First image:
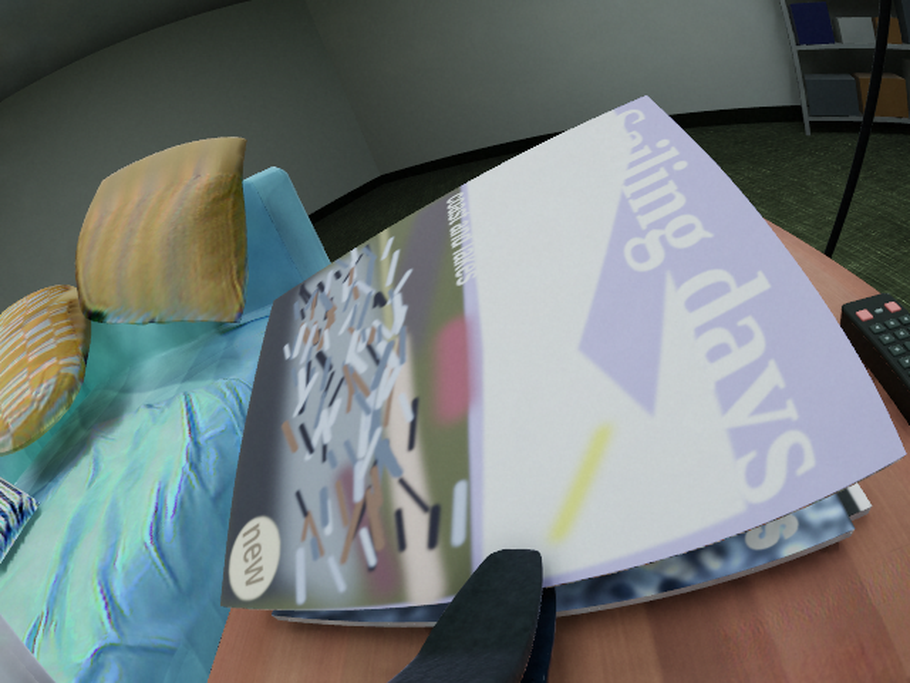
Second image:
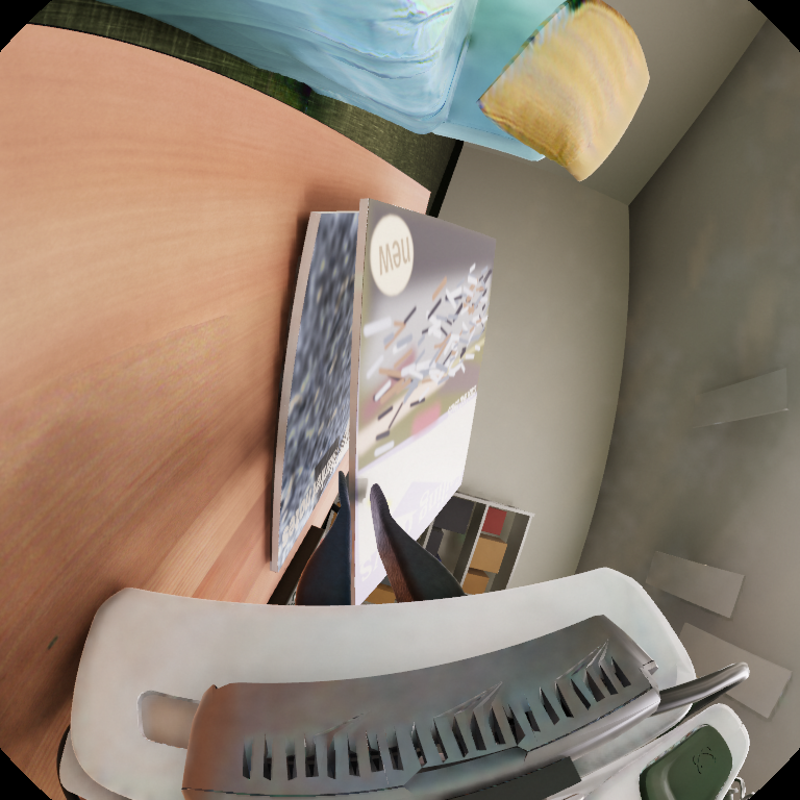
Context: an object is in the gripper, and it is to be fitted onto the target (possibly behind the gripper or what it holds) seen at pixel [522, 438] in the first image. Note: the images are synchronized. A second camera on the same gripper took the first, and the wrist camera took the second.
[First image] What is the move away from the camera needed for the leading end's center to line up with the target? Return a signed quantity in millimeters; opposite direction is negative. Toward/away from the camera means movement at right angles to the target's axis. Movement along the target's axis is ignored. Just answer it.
14.4
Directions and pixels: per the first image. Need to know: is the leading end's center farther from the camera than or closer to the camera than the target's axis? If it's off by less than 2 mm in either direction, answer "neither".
Closer
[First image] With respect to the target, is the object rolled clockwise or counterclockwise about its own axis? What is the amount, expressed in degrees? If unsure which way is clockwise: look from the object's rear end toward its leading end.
Clockwise, 2.0°
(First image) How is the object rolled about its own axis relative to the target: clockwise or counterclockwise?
Clockwise
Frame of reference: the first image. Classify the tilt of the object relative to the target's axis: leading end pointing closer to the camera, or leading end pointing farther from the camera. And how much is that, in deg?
Farther, 17.6°
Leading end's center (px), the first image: [448, 345]
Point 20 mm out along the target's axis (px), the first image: [511, 411]
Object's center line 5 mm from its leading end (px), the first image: [441, 338]
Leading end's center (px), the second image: [431, 404]
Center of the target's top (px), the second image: [339, 379]
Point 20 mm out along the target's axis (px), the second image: [362, 386]
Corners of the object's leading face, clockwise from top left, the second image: [358, 198], [492, 238], [456, 483], [350, 606]
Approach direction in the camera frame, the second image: [-0.96, -0.29, 0.06]
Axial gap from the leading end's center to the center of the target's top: 76.3 mm
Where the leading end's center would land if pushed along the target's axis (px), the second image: [334, 375]
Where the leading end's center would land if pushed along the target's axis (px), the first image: [502, 467]
